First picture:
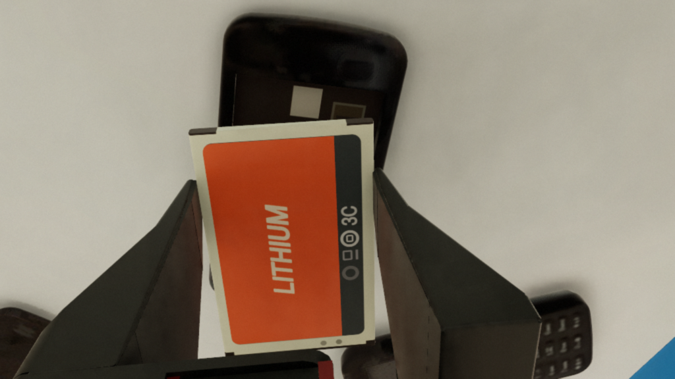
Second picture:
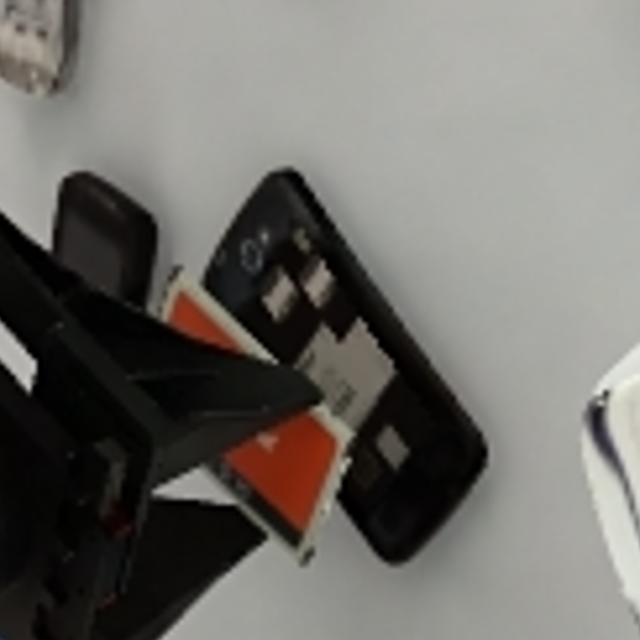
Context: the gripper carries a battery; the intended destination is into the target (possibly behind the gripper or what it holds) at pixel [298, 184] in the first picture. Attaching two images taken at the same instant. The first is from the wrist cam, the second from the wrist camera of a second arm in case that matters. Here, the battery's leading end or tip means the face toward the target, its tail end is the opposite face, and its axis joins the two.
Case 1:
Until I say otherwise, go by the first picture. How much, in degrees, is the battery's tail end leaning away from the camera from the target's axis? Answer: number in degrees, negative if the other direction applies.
-5
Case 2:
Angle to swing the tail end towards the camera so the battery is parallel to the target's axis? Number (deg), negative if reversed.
-5
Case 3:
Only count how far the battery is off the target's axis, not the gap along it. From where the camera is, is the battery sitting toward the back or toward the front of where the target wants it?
front
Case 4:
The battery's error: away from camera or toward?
Toward the camera.
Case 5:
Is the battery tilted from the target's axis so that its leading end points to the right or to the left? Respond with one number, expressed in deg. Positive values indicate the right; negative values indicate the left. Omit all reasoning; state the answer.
0
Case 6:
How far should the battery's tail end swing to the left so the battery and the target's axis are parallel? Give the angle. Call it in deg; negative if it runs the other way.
0
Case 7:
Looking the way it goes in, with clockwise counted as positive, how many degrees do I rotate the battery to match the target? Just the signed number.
+11
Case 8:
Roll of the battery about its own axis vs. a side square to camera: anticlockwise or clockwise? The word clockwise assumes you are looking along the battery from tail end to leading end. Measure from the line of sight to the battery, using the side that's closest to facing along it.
anticlockwise
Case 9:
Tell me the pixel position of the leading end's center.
(292, 245)
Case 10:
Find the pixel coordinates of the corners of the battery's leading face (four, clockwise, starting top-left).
(189, 128), (372, 117), (374, 337), (226, 350)
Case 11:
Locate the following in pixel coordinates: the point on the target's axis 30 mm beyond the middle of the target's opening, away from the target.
(300, 226)
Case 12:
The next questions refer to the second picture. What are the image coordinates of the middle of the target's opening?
(325, 374)
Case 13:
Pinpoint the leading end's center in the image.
(241, 415)
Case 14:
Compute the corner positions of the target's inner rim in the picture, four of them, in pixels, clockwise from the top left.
(294, 219), (437, 424), (362, 526), (225, 329)
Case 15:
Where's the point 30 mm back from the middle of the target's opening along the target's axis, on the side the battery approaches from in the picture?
(265, 400)
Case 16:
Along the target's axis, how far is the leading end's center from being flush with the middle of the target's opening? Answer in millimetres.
45 mm
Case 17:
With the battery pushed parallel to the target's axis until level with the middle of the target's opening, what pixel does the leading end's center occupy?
(334, 374)
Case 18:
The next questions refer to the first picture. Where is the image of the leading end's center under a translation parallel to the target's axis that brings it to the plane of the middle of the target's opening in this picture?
(291, 178)
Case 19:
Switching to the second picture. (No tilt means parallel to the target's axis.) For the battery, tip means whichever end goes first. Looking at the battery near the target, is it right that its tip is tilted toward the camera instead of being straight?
No
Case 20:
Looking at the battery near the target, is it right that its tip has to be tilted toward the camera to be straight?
Yes
